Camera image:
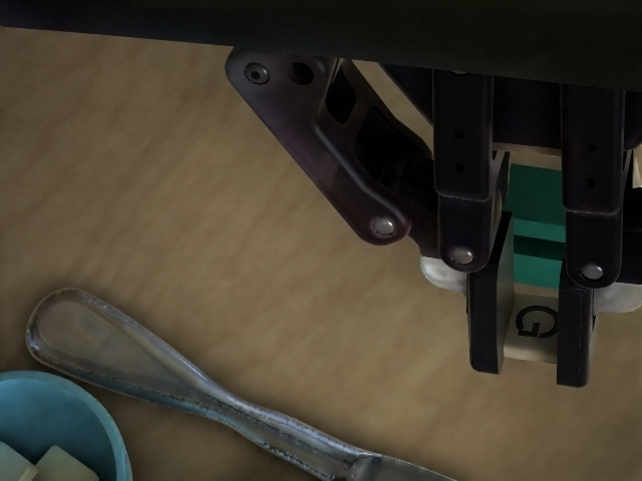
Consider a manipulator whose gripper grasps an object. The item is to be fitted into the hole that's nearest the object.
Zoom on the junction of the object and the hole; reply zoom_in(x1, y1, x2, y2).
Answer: zoom_in(422, 160, 642, 380)
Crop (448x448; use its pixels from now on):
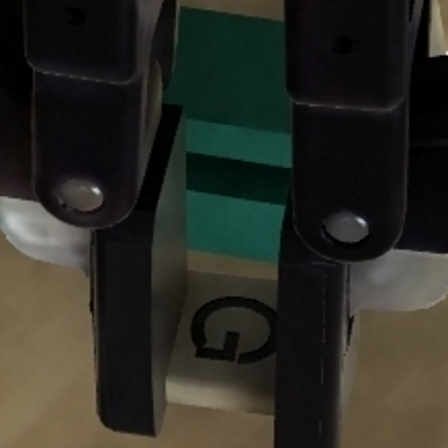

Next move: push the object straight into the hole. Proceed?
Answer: No. Tilt the object's back end 6° toward the viewer, pivoting on its leading end. Twist it 4° clockwise, as seen from its back end. Move the object 2.4 mm to the left and 6.7 mm away from the viewer. Then slide it straight in.

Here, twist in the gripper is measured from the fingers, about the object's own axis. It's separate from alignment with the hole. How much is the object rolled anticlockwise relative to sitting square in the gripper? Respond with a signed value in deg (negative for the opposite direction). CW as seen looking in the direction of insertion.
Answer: 0

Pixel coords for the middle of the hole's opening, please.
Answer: (251, 181)

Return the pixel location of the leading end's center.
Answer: (247, 284)

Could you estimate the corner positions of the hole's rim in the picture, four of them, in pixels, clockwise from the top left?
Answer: (175, 149), (332, 174), (326, 212), (172, 187)

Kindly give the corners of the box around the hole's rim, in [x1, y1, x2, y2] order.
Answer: [172, 149, 332, 212]

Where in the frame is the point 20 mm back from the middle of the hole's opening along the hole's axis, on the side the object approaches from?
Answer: (228, 282)

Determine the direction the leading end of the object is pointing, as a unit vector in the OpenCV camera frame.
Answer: [0.25, -0.74, 0.63]

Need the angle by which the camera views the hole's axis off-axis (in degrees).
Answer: 43

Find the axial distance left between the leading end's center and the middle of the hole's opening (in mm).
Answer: 26.3

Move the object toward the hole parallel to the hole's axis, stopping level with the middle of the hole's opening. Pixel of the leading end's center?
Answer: (276, 149)

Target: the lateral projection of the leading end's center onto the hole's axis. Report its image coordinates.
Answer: (221, 315)
